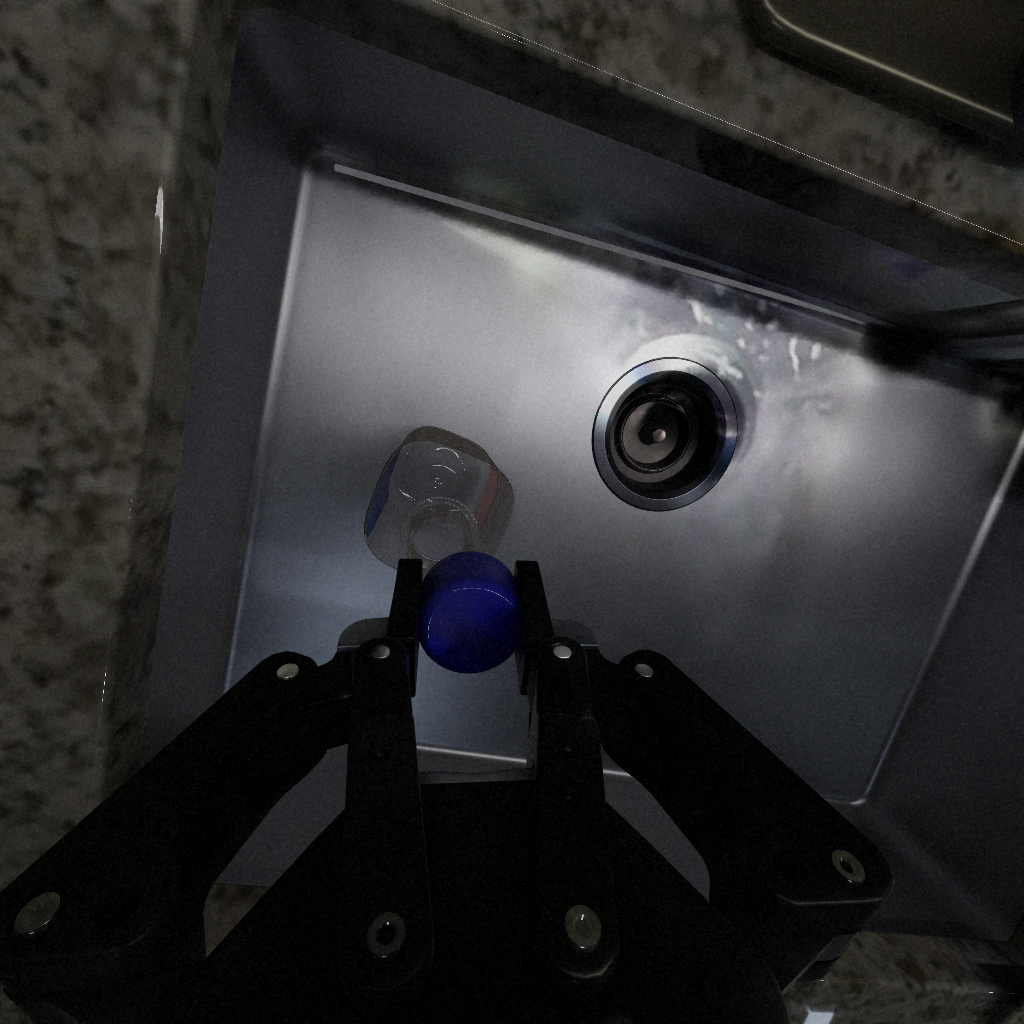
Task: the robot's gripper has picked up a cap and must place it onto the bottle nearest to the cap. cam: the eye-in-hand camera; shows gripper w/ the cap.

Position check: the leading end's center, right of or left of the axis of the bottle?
Right
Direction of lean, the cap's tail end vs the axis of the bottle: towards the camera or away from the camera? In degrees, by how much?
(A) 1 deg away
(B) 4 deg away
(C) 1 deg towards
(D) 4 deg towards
B
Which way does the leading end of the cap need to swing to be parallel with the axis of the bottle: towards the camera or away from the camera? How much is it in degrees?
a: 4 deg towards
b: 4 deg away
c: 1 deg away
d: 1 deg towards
b
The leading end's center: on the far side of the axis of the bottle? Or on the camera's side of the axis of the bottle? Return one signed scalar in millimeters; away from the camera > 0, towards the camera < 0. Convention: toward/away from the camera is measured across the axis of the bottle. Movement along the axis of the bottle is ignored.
7.1
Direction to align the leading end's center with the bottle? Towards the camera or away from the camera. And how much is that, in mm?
7.1 mm towards
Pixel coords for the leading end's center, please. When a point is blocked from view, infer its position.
(469, 595)
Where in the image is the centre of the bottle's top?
(440, 548)
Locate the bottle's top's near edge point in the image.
(437, 516)
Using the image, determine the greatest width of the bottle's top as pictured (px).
68
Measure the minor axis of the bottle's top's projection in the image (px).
64
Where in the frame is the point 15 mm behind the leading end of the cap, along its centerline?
(470, 619)
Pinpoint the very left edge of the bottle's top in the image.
(405, 551)
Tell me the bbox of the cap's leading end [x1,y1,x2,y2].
[420, 550, 516, 638]
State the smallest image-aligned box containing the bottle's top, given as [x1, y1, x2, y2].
[405, 516, 474, 580]
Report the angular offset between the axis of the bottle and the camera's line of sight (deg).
17
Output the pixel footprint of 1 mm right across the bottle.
2.7
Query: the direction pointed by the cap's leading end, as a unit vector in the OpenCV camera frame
[-0.11, -0.30, 0.95]
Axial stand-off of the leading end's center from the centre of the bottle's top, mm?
30.6 mm
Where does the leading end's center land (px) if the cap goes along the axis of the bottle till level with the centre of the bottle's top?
(464, 564)
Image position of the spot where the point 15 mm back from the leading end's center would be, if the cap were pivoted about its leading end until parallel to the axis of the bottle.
(472, 615)
